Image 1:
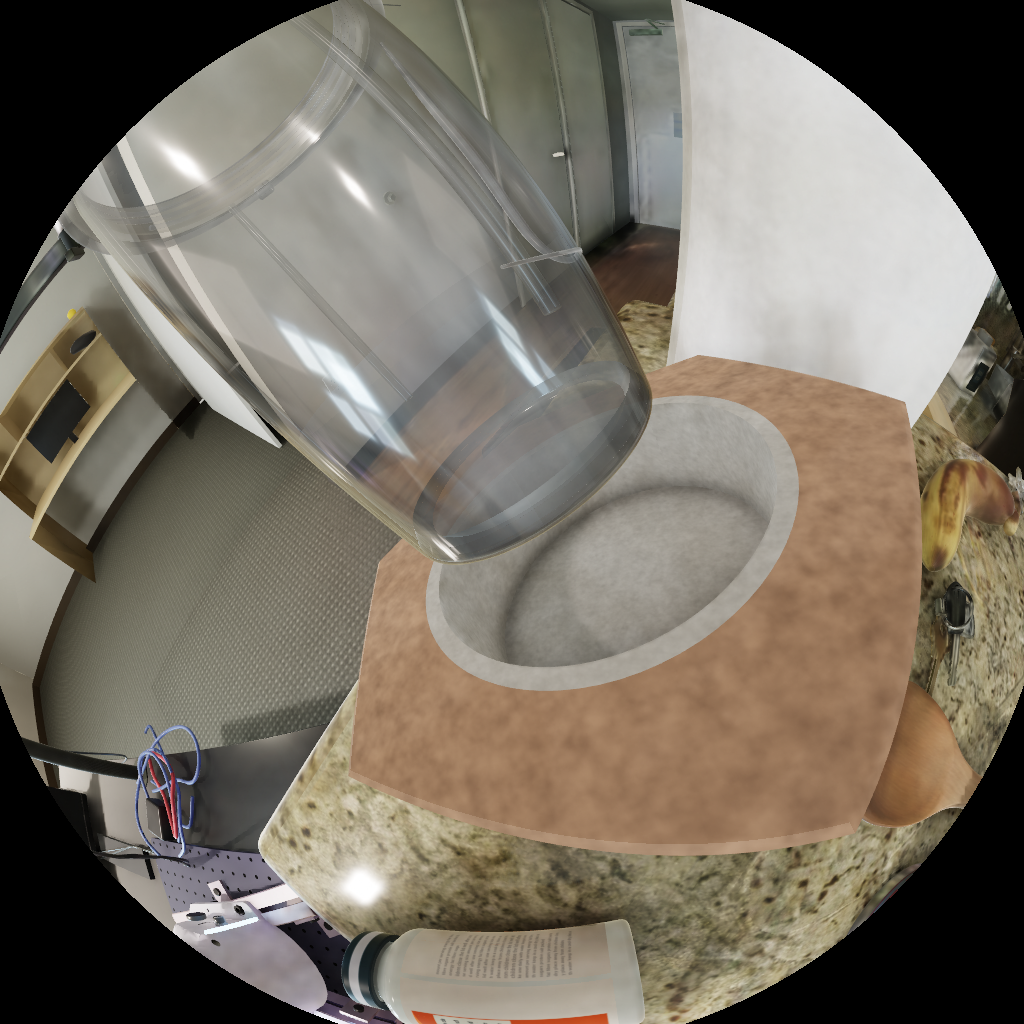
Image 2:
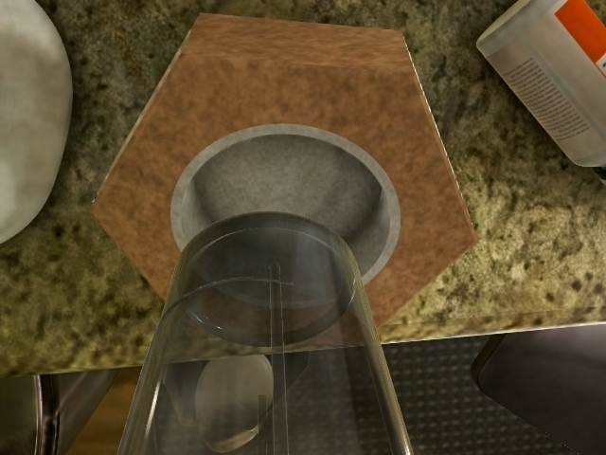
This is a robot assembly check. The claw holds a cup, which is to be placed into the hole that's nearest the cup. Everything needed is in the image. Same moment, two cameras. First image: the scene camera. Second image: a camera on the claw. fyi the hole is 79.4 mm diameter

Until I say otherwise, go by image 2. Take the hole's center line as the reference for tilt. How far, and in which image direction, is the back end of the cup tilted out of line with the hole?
4° to the right
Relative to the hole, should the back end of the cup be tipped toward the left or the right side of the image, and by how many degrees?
Toward the left side, 4 degrees
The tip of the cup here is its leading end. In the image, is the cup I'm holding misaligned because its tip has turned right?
No
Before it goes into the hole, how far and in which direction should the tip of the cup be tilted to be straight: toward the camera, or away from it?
3° away from the camera
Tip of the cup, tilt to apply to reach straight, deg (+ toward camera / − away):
-3°
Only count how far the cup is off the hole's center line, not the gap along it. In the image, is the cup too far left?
Yes
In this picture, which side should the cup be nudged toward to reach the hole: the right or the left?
It should be nudged toward the right.
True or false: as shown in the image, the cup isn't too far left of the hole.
False
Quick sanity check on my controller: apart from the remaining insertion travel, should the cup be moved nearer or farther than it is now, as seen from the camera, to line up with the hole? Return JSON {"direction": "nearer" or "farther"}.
{"direction": "nearer"}
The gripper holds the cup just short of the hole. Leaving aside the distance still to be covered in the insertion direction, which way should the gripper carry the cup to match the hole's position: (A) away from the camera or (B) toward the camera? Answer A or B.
B
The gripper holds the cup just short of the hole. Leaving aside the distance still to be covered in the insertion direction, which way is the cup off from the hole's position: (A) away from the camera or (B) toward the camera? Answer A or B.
A
